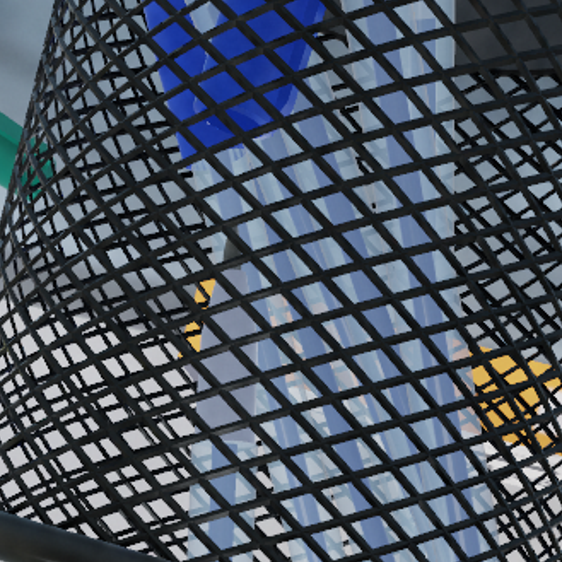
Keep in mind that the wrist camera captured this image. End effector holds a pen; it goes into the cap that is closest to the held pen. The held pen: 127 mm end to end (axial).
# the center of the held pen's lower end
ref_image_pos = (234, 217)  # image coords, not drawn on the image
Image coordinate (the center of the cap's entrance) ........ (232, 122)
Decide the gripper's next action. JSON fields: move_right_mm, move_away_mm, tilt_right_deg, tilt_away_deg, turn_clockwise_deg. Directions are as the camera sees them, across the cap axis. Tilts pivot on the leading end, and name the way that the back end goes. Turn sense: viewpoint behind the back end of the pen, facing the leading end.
{"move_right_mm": -3.1, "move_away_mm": 3.3, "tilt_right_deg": -14, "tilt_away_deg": 2, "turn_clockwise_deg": 0}
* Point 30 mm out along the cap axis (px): (157, 381)
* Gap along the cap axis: 10.8 mm
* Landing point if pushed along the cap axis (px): (262, 121)
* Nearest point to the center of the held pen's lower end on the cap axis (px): (205, 216)
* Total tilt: 14 degrees
